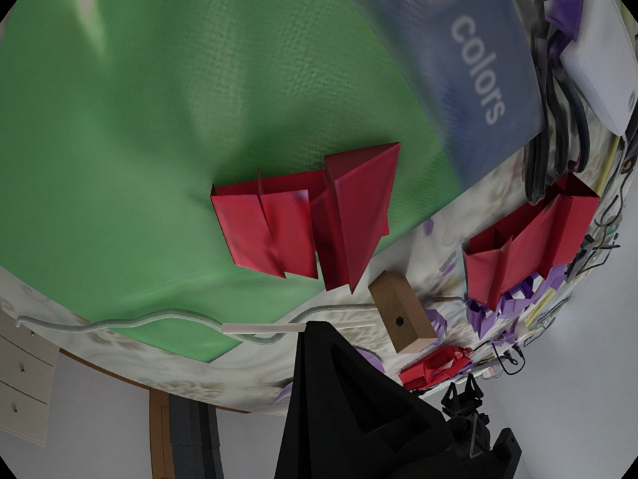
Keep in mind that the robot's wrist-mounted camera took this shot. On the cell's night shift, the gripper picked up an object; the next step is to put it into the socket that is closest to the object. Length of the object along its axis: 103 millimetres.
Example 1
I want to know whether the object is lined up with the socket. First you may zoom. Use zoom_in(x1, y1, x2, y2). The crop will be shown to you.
zoom_in(320, 270, 420, 370)
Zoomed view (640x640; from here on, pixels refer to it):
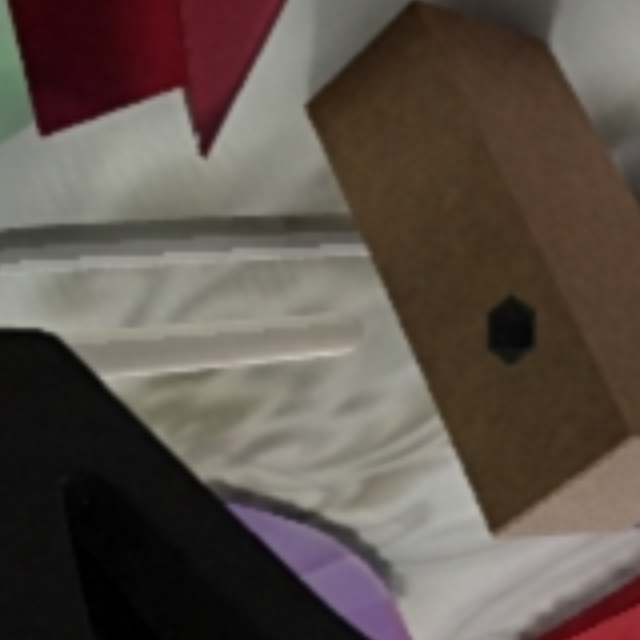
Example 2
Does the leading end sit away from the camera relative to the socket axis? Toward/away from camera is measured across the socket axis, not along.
yes
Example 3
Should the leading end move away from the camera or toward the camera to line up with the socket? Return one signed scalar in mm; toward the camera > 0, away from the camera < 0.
+9
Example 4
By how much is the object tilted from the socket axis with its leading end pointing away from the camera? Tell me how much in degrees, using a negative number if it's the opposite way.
+10
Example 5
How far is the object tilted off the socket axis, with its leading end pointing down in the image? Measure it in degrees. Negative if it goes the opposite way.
-6
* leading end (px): (350, 331)
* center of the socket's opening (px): (511, 330)
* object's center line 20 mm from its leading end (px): (232, 343)
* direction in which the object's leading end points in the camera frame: [0.71, 0.19, 0.68]
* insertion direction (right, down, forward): [0.80, 0.28, 0.53]
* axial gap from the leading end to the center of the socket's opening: 14 mm
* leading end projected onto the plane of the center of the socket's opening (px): (439, 340)
